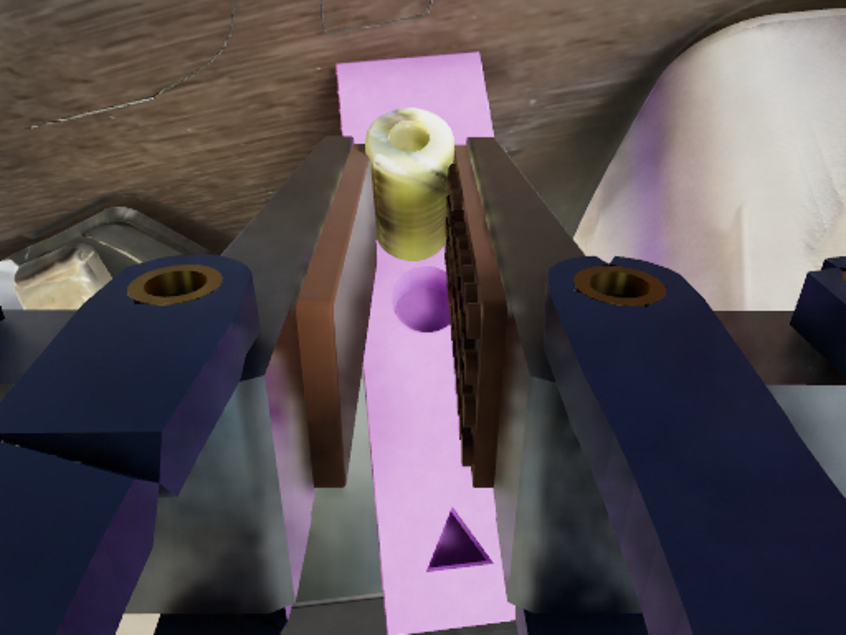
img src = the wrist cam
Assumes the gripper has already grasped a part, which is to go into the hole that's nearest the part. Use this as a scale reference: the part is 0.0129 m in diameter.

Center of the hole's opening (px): [426, 298]
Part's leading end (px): [412, 232]
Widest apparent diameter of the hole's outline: 70 px
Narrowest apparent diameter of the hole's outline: 66 px
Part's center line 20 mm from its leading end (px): [410, 150]
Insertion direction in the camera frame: [-0.02, 0.31, 0.95]
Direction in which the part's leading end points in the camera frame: [0.00, 0.49, 0.87]
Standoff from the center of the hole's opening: 38.3 mm
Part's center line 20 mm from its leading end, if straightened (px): [412, 172]
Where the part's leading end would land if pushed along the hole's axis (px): [412, 306]

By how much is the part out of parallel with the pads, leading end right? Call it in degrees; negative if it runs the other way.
0

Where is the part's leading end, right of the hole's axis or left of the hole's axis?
Left

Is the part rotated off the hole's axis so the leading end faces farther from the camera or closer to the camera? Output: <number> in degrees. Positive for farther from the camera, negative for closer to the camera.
-11

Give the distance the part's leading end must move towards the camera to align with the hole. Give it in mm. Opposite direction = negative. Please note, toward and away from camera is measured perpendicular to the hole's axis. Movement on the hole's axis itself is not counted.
-1.9
